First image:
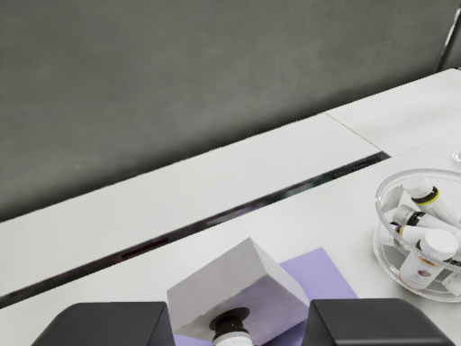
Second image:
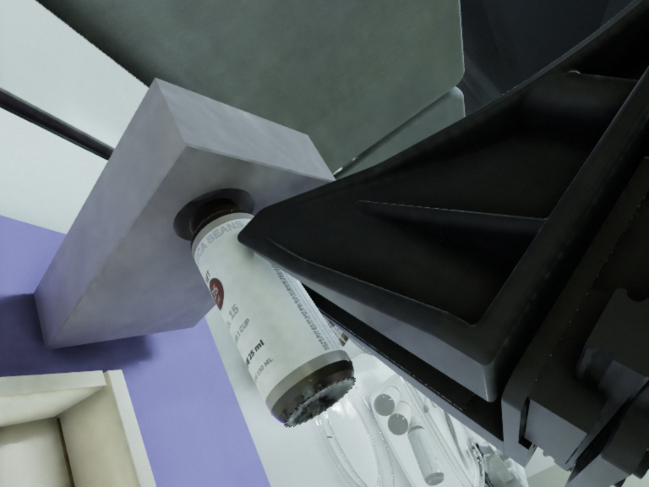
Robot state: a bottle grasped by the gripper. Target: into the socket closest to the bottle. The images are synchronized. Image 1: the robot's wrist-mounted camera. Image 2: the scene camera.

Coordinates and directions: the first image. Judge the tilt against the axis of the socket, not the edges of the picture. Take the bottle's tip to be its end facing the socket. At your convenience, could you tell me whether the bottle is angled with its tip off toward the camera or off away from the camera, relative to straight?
Away

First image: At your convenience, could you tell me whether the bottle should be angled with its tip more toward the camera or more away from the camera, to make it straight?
Toward

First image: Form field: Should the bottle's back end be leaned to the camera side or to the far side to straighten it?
The back end should be leaned 7° to the far side.

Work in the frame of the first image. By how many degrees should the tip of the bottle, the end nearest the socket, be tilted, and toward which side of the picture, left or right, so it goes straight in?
8° to the left

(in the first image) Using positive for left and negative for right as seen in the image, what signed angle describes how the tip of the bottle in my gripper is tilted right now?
-8°

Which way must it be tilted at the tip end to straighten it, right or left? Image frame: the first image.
left

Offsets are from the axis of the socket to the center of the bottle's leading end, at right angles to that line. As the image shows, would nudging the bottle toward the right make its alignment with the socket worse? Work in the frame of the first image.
No
